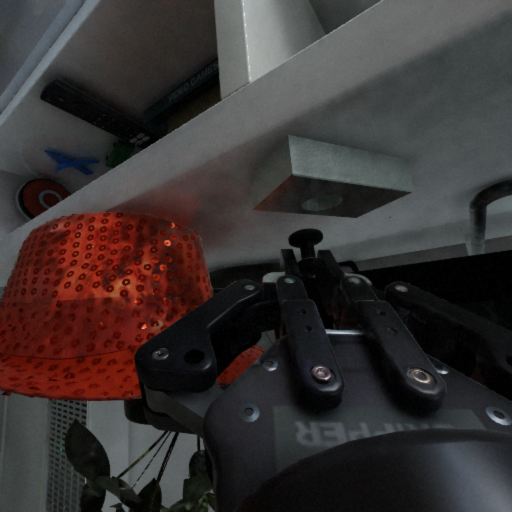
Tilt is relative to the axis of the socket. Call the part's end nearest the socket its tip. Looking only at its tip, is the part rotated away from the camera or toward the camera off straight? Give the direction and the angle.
Away from the camera, 12°

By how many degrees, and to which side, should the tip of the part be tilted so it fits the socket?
2° to the right

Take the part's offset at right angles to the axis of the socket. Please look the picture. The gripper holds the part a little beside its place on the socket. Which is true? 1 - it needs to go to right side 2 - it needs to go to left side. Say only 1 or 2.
1

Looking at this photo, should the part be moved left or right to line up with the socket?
It should be moved right.

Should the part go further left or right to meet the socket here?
right
